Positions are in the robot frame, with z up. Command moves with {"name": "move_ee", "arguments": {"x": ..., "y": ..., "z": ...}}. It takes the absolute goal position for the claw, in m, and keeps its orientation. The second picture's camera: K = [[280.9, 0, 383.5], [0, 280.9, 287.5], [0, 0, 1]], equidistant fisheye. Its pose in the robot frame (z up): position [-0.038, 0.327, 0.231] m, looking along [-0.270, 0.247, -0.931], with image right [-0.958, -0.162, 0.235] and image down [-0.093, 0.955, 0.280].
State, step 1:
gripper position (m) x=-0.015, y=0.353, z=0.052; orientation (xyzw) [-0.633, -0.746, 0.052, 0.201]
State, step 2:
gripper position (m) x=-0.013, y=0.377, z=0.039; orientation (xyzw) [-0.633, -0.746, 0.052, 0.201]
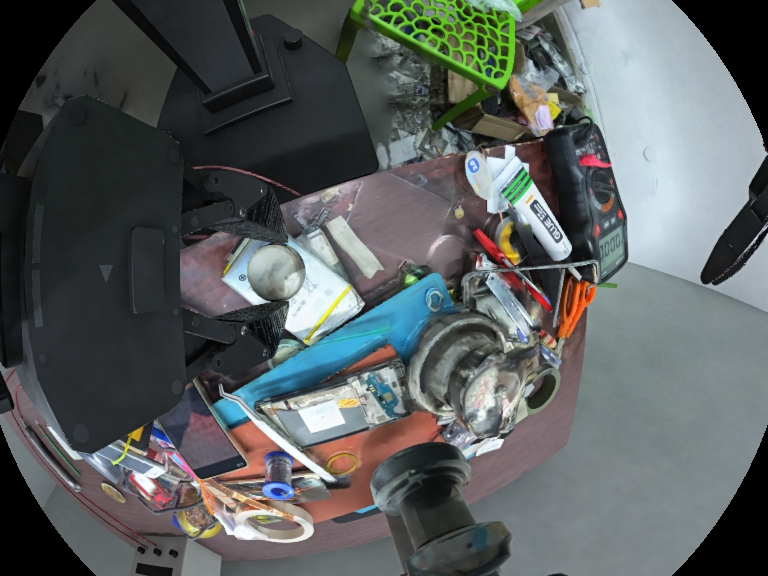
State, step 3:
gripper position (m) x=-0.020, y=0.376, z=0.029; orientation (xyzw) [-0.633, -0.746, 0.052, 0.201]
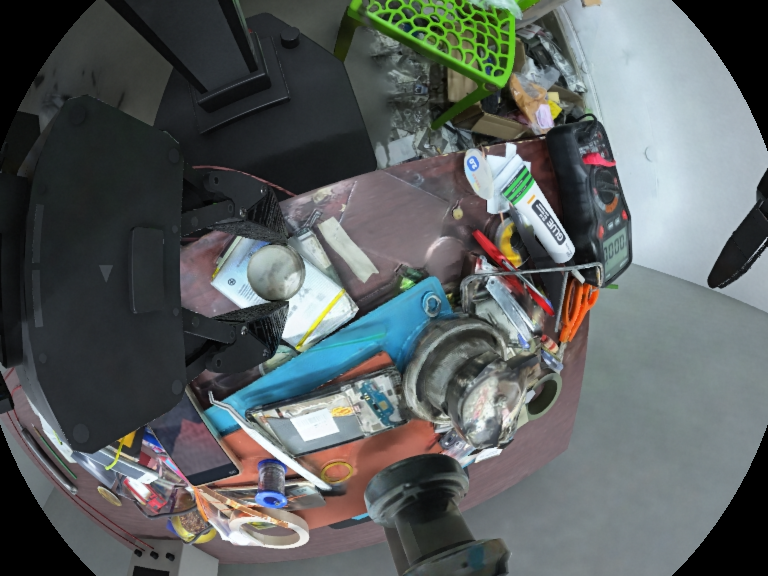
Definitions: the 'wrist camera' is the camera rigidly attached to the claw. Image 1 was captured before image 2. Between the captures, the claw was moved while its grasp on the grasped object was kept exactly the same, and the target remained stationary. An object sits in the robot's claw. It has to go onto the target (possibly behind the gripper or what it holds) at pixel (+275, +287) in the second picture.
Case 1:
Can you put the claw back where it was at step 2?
{"name": "move_ee", "arguments": {"x": -0.013, "y": 0.377, "z": 0.039}}

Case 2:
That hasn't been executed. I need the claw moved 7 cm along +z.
{"name": "move_ee", "arguments": {"x": -0.020, "y": 0.376, "z": 0.099}}

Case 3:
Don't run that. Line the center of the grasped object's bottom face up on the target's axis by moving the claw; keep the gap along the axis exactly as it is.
{"name": "move_ee", "arguments": {"x": -0.017, "y": 0.392, "z": 0.029}}
